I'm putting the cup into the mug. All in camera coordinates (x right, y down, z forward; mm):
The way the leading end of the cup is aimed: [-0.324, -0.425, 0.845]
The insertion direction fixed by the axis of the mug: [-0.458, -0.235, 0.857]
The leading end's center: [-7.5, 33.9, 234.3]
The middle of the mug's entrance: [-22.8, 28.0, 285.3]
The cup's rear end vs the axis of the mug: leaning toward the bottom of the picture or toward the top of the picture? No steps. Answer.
Down
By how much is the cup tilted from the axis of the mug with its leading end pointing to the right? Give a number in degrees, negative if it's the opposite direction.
+8
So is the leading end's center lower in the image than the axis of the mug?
No
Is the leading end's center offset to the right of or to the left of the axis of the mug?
Left
